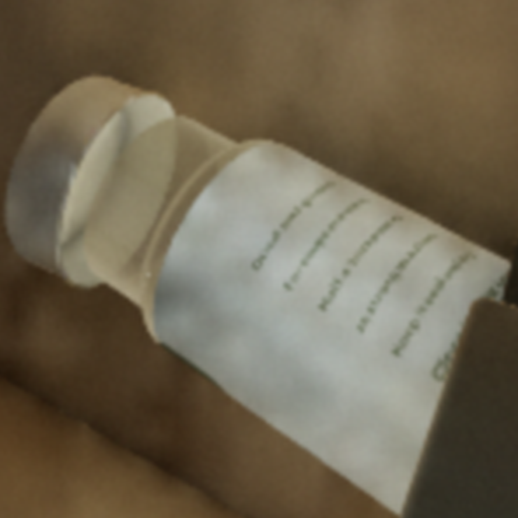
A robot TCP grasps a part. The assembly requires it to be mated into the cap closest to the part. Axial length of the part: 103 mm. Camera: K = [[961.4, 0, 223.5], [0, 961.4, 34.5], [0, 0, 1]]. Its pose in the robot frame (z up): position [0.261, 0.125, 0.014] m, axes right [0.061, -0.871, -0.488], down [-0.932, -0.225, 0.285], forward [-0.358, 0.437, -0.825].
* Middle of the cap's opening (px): (122, 190)
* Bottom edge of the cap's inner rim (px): (80, 286)
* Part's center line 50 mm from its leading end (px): (362, 328)
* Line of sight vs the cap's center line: 63.3°
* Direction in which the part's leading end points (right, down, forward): [-0.77, -0.35, 0.53]
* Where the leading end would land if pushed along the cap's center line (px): (133, 192)
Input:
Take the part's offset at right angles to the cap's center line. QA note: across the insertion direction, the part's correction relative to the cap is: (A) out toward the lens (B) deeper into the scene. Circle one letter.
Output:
A
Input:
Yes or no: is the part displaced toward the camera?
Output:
No
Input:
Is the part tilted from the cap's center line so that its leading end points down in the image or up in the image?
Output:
Up
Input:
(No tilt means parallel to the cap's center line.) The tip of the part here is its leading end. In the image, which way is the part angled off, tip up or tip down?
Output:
Tip up
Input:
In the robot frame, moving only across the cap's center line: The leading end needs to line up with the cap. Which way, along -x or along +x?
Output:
+x
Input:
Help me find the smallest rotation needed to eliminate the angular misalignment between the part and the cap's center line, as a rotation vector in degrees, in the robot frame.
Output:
[9, -1, 2]
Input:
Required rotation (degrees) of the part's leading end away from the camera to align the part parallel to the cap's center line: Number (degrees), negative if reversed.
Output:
-6.6
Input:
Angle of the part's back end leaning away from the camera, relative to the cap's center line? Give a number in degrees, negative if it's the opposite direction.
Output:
-6.6
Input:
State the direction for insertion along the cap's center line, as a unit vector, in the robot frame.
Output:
[0.06, 1.00, 0.00]
